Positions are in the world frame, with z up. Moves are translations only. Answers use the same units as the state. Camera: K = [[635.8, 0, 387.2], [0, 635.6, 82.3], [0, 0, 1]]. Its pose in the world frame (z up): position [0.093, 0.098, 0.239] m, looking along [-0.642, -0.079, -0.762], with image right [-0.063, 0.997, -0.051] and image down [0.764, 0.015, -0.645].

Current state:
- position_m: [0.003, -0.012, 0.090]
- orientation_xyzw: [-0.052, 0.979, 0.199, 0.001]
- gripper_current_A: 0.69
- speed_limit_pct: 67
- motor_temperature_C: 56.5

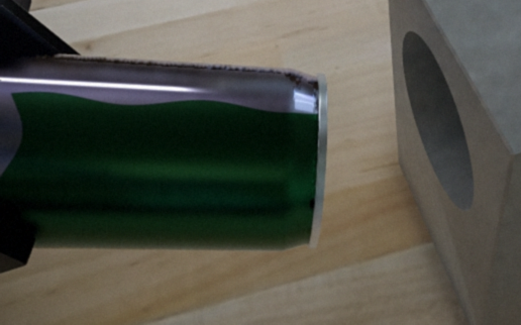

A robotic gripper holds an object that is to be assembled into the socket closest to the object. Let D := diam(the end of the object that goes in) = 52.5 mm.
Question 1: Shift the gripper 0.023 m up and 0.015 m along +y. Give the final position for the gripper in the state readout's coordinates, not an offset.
[0.003, 0.003, 0.113]
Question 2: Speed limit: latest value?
67%
